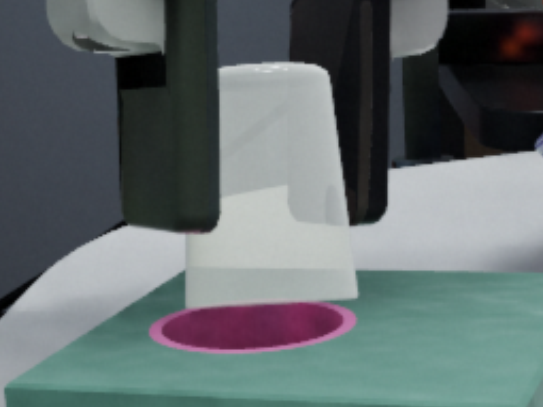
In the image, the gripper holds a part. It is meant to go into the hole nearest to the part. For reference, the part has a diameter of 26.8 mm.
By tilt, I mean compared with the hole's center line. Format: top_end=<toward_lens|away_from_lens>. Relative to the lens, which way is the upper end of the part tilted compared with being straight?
top_end=away_from_lens

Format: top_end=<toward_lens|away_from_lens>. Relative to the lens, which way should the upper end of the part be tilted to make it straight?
top_end=toward_lens

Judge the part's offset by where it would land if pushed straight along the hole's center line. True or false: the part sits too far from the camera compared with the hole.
False

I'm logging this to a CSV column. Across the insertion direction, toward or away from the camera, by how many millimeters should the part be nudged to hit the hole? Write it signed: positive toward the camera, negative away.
-2.8
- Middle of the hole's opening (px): (252,324)
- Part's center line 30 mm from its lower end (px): (260,109)
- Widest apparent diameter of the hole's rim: 182 px
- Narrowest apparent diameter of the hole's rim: 47 px
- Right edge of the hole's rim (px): (343,318)
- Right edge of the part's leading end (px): (358,298)
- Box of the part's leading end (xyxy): [186, 298, 358, 308]
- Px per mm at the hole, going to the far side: 1.6
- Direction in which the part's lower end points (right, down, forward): [0.06, 1.00, 0.02]
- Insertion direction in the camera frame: [0.06, 0.97, 0.25]
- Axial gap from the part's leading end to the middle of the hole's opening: 3.8 mm
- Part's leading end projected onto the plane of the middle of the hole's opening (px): (273,327)
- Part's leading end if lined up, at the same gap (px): (251,300)
